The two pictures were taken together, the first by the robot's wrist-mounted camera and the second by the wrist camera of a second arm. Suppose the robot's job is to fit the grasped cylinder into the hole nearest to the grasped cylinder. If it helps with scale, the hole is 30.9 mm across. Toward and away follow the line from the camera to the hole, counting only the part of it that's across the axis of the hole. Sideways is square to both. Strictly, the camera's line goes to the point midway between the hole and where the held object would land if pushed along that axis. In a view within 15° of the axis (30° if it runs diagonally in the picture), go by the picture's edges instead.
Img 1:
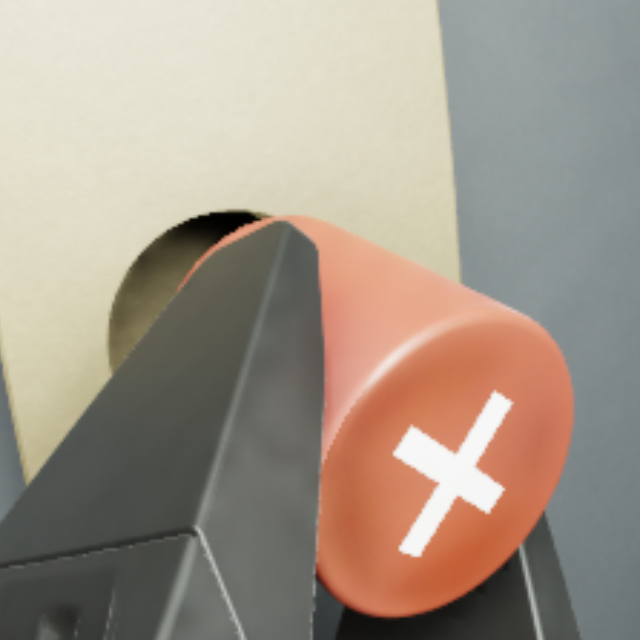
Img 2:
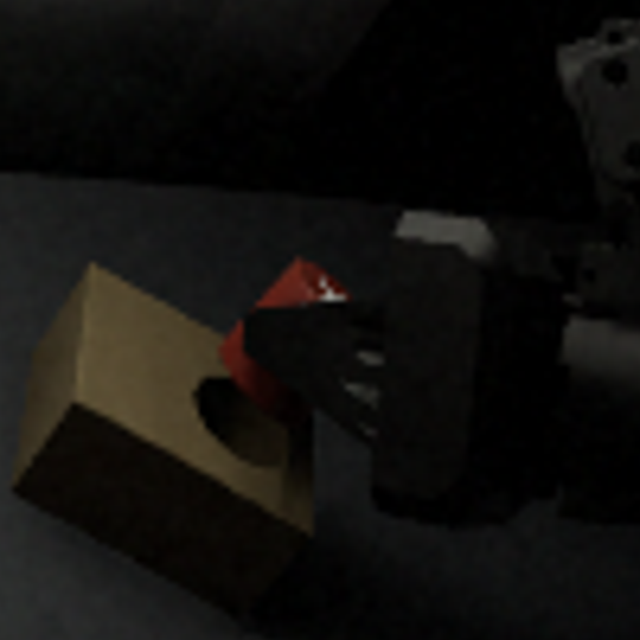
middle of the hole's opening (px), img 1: [234, 339]
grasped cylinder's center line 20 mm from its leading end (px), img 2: [307, 332]
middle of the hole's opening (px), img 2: [242, 421]
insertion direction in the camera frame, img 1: [-0.29, -0.23, 0.93]
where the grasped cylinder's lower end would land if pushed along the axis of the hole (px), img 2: [237, 414]
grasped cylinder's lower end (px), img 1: [274, 342]
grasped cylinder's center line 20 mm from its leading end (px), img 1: [381, 416]
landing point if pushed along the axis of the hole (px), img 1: [247, 323]
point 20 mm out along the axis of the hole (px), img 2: [281, 369]
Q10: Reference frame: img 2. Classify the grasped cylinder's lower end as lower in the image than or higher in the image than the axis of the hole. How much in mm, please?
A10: 2.1 mm higher
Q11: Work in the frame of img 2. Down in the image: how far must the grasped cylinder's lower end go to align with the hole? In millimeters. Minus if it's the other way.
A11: 2.1
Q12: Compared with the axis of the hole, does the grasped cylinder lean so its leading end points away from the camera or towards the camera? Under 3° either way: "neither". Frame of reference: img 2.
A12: towards
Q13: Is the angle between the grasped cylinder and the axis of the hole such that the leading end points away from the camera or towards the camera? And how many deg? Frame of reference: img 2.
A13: 14.0° towards
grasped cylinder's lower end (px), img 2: [258, 386]
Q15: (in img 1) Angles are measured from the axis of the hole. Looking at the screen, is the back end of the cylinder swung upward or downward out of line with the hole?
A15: downward
